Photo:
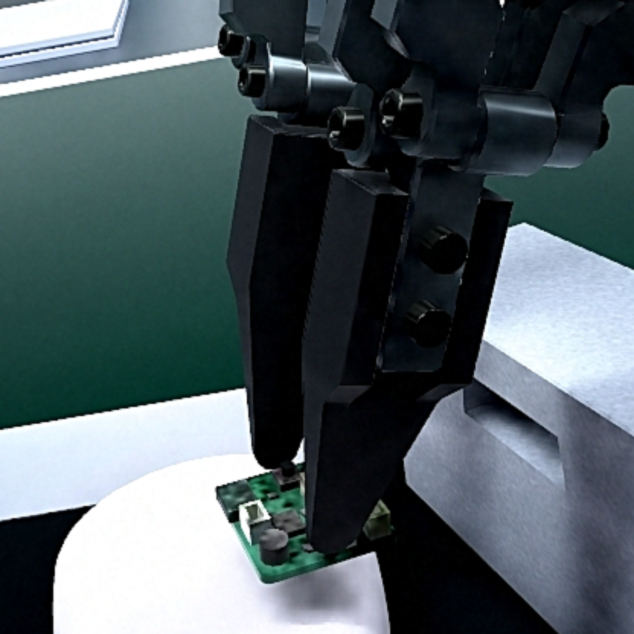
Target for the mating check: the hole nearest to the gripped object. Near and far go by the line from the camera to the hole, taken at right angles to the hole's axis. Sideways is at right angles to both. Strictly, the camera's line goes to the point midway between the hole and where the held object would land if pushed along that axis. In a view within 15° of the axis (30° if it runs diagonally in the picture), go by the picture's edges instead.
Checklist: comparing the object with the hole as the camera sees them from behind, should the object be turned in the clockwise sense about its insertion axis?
No

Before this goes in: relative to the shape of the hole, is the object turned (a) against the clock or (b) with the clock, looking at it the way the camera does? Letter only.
b

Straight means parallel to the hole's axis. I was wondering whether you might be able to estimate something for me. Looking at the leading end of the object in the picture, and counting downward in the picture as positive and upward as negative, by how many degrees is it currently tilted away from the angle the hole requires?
+5°

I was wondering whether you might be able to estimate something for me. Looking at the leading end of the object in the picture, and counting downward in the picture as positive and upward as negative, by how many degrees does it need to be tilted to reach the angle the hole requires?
-5°

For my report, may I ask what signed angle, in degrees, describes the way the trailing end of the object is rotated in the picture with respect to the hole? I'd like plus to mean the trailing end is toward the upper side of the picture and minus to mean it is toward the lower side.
+5°
